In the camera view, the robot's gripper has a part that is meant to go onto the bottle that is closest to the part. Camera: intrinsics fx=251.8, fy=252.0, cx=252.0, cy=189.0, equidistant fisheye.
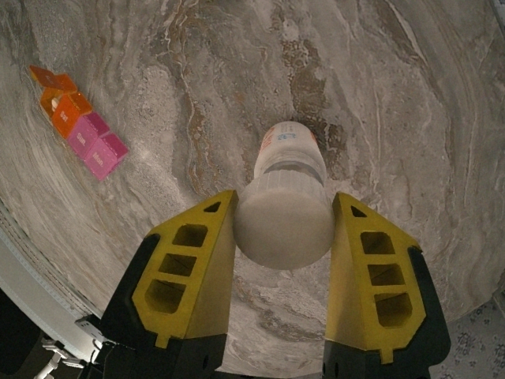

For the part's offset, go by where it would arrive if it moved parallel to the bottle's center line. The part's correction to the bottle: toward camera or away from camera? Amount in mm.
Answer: Away from camera, 2 mm.

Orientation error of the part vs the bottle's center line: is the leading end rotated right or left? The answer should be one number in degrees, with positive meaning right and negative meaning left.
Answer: 1

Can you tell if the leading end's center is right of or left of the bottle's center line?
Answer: left

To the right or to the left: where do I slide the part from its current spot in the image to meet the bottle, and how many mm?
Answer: To the right, 3 mm
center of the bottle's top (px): (290, 192)
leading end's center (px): (284, 213)
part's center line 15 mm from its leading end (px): (283, 234)
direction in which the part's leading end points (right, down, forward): [0.14, -0.46, 0.88]
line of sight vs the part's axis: 33°
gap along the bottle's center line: 23 mm
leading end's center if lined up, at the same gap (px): (291, 217)
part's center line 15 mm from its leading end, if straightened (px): (284, 234)
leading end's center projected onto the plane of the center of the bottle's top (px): (285, 188)
